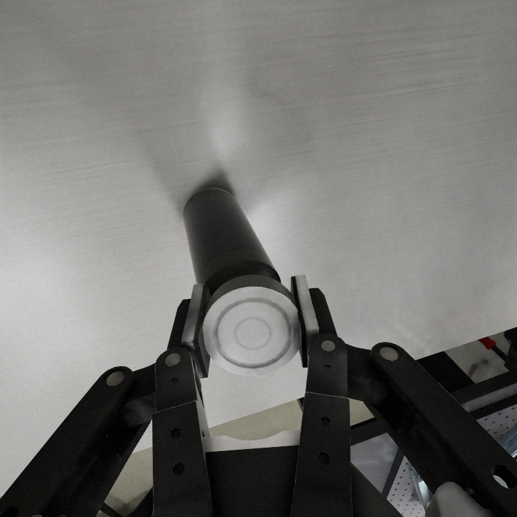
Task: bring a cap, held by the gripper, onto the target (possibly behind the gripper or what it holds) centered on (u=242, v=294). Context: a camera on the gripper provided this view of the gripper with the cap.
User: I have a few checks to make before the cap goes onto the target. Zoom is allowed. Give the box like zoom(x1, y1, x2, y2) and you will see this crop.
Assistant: zoom(140, 260, 310, 430)
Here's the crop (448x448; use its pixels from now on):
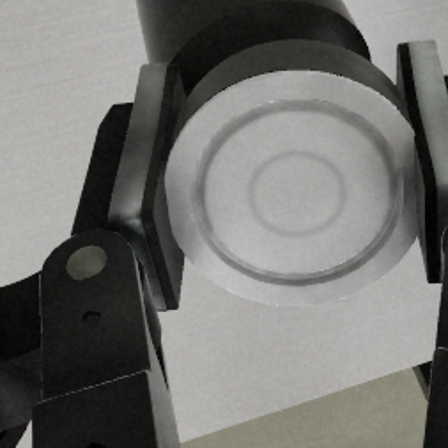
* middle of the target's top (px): (268, 92)
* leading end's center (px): (295, 153)
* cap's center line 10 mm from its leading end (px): (296, 185)
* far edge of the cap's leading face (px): (326, 253)
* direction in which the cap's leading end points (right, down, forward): [-0.03, -0.31, 0.95]
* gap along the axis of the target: 18.0 mm
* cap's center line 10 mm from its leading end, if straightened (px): (312, 197)
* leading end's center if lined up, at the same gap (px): (294, 160)
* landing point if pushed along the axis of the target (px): (269, 85)

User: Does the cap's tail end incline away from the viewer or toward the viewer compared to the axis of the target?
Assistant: toward

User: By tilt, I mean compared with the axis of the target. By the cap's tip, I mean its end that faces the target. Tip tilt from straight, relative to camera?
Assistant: 20° away from the camera.

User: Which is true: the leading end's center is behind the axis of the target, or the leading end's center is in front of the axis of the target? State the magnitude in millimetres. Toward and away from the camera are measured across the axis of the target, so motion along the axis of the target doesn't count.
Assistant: in front, 1.5 mm

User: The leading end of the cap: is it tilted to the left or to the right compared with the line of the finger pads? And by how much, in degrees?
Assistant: left, 1°

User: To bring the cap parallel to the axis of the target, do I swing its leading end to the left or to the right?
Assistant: left

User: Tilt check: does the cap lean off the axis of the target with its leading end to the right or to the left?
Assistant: right
